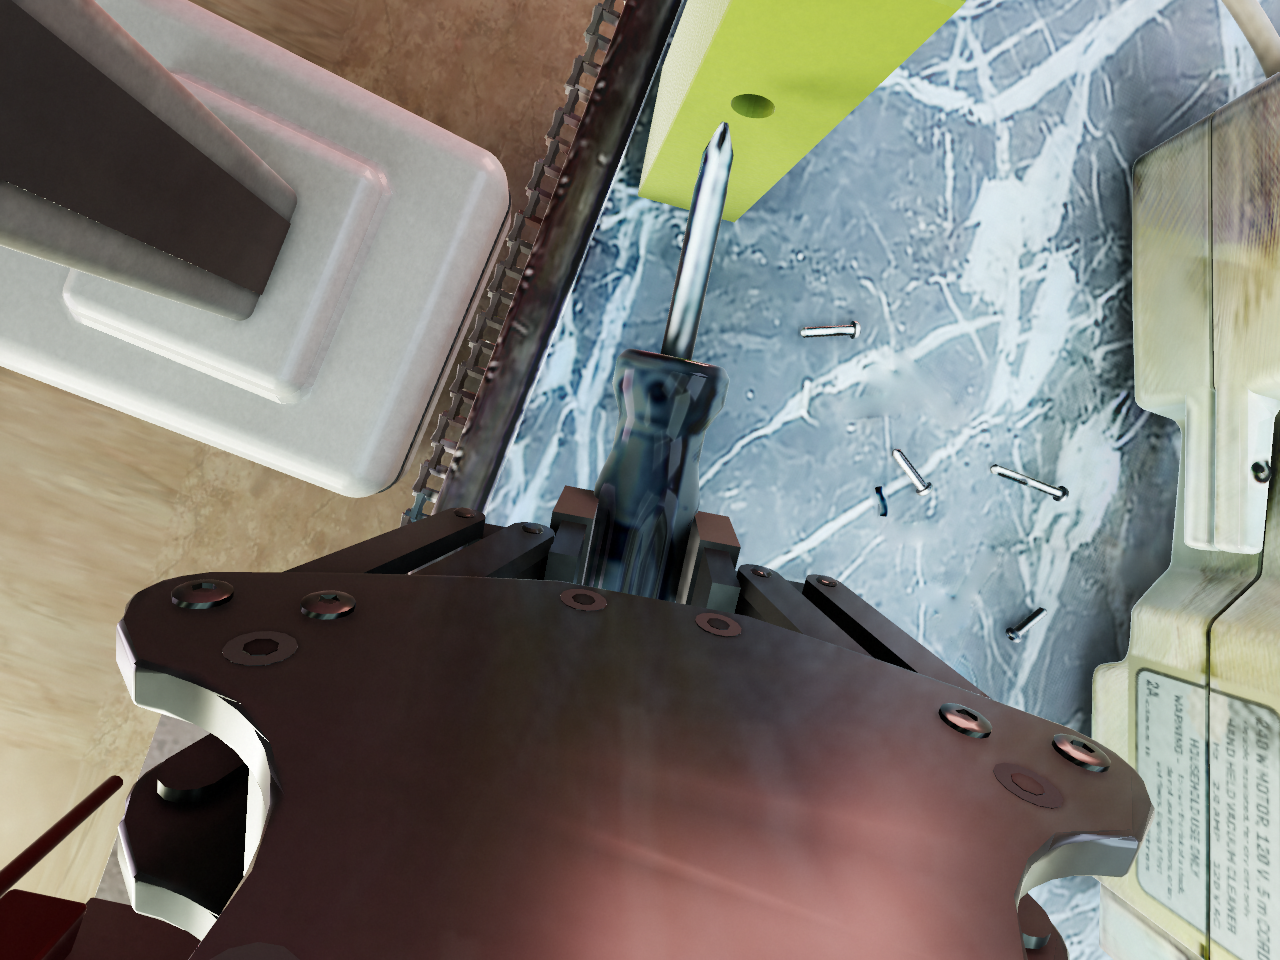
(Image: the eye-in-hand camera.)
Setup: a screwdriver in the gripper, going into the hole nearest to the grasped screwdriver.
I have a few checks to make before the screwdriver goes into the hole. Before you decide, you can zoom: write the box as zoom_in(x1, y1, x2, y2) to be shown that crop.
zoom_in(510, 0, 880, 370)
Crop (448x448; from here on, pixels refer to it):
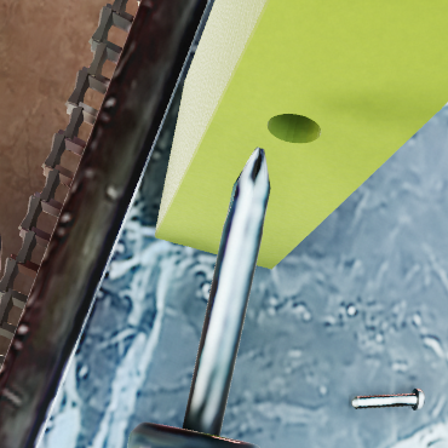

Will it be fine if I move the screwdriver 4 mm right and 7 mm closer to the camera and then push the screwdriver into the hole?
Not yet. That move goes the wrong way. Swing the screwdriver's rear end 7° closer to the camera, pivoting on its leading end. Move the screwdriver 4 mm right and 7 mm farther from the camera. Then push it straight in.
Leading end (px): [259, 149]
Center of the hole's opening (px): [294, 129]
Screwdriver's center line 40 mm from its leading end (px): [201, 432]
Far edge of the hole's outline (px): [290, 142]
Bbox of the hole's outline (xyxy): [266, 113, 321, 143]
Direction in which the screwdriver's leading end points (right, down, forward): [0.20, -0.96, -0.18]
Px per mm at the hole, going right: 6.7
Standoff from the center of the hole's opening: 7 mm
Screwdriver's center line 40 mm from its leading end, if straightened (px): [202, 430]
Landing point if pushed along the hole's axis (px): [270, 98]
